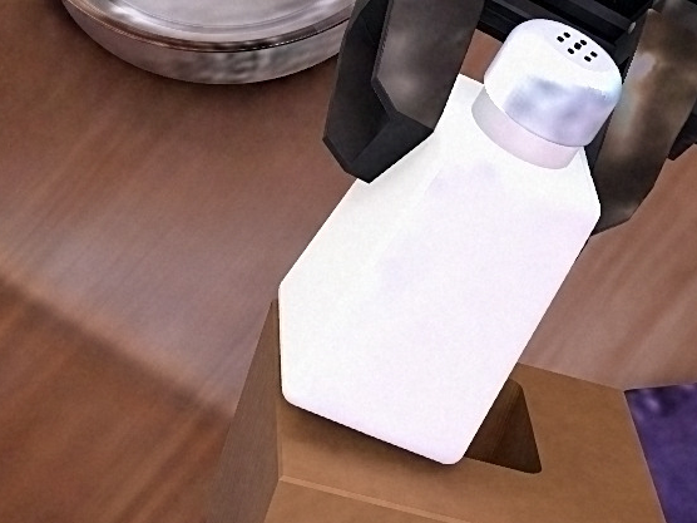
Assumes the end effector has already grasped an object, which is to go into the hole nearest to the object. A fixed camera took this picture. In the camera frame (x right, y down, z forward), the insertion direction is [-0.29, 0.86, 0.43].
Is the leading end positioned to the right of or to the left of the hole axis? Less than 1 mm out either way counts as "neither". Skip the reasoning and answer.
left
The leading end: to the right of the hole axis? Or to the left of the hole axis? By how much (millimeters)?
14 mm left
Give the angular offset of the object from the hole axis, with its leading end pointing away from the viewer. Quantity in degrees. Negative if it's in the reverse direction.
+5.9
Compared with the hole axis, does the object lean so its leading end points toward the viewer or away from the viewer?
away
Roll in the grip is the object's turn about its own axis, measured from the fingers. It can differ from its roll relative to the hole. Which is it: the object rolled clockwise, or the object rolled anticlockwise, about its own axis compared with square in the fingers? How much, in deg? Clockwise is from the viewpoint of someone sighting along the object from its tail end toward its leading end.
6.6° anticlockwise
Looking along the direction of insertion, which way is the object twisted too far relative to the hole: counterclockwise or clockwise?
counterclockwise
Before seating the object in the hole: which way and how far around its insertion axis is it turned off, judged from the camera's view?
counterclockwise 3.6°
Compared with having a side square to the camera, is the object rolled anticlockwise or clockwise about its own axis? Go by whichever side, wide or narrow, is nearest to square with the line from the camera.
anticlockwise
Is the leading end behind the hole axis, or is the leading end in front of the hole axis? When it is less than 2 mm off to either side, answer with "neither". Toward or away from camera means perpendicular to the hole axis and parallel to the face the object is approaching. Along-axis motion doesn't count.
in front
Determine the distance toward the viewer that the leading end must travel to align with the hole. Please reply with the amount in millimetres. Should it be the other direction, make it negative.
-15
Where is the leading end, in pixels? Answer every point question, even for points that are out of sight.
[362, 380]
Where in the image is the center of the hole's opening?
[436, 402]
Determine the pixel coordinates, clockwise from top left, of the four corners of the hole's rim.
[336, 332], [521, 380], [544, 477], [344, 426]
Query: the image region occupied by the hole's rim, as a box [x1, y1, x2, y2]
[336, 332, 544, 477]
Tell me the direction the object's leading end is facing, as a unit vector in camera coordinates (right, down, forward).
[-0.45, 0.73, 0.52]
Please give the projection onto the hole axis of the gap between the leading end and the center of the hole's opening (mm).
6
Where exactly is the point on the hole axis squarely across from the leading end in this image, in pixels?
[447, 374]
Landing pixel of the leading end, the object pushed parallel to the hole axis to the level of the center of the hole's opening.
[352, 409]
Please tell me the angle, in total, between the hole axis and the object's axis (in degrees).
12.9
